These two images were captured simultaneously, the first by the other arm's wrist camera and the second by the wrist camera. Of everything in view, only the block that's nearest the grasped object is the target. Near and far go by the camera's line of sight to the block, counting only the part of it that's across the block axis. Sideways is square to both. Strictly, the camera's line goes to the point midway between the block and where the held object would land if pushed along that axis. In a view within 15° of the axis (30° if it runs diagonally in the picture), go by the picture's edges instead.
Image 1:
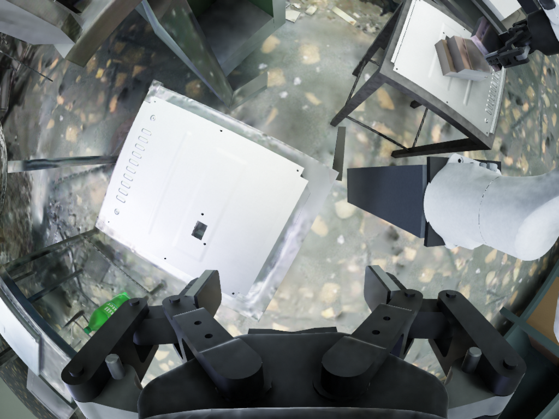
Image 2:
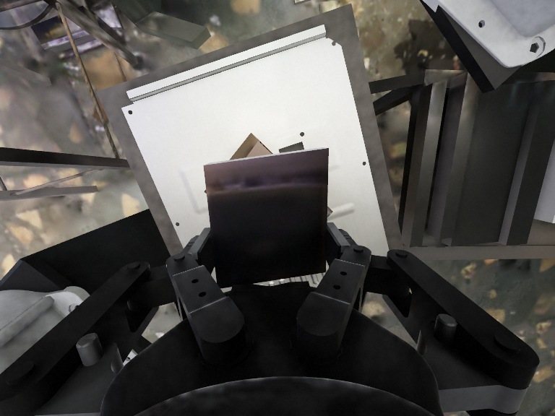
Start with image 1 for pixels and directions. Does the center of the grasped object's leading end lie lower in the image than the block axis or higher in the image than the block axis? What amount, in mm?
Higher, 4.6 mm
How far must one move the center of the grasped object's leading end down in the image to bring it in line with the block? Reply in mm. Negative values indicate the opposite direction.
4.6
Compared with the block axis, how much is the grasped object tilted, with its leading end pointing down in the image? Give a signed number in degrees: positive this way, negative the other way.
-5
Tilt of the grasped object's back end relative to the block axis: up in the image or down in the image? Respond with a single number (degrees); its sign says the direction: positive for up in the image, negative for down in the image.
-5
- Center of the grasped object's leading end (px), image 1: (487, 44)
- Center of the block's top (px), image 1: (474, 54)
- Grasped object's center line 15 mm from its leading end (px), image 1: (492, 42)
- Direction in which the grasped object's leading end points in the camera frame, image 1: [-0.05, -0.19, 0.98]
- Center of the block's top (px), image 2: (268, 208)
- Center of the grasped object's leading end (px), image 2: (268, 216)
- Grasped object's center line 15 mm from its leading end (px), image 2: (268, 224)
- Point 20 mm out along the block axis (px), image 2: (268, 213)
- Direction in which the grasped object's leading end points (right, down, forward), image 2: [-0.04, -0.29, 0.96]
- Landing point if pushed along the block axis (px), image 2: (268, 202)
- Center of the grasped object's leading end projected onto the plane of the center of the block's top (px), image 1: (472, 53)
